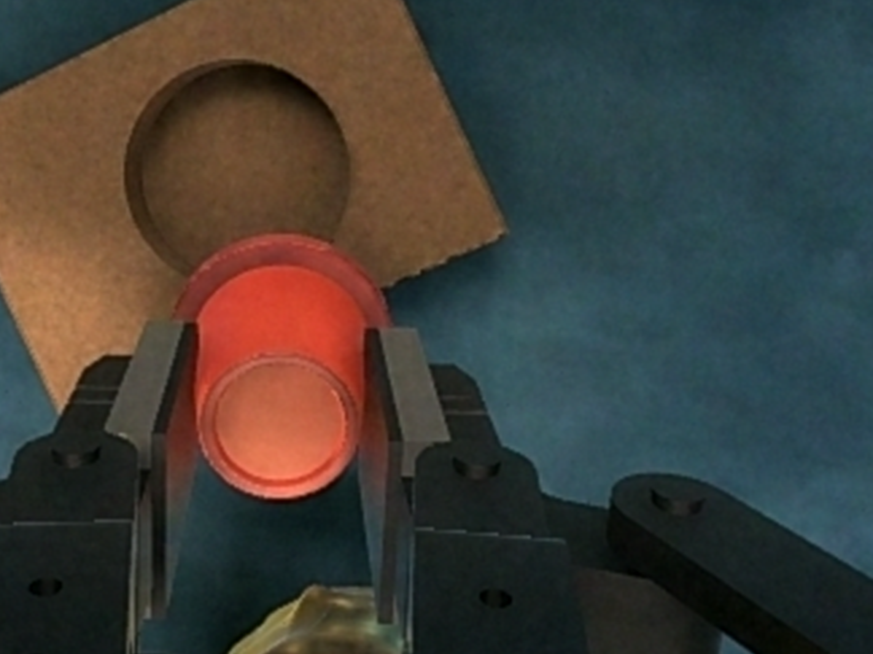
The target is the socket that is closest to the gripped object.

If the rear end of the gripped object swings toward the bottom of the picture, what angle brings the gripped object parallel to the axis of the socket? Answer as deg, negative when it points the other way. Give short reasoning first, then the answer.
Leading end at [281, 339]
30 mm back along its center line: [279, 424]
If it were straight, that would be at [244, 380]
The difference has a component of 43.9 px toward the bottom of the picture
At about 7.89 px/mm, that's 43.9 / 7.89 = 5.6 mm
Its rear end leans asin(5.6 / 30) = 11° that way, so its leading end points toward the top of the picture
Final answer: -11
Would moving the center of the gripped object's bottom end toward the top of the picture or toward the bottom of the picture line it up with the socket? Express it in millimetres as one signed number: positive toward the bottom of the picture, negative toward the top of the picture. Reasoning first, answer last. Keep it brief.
Leading end at [281, 339], socket at [235, 175]
Gap along the axis ≈ 6.3 mm
Pushed straight in, it lands at [287, 332]
Its miss has a component of 156.5 px toward the bottom of the picture
Scale that way ≈ 6.41 px/mm
Offset = 156.5 / 6.41 = 24.4 mm
Final answer: -24.4
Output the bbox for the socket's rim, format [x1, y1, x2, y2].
[123, 59, 350, 289]
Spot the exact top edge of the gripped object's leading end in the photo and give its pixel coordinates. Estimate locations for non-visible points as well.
[280, 232]
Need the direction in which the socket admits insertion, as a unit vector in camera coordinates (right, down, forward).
[0.12, -0.07, 0.99]
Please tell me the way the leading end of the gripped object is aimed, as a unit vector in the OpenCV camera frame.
[-0.02, -0.25, 0.97]
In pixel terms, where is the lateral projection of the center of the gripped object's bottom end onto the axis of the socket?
[228, 176]
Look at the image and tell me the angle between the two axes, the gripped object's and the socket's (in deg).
13 deg
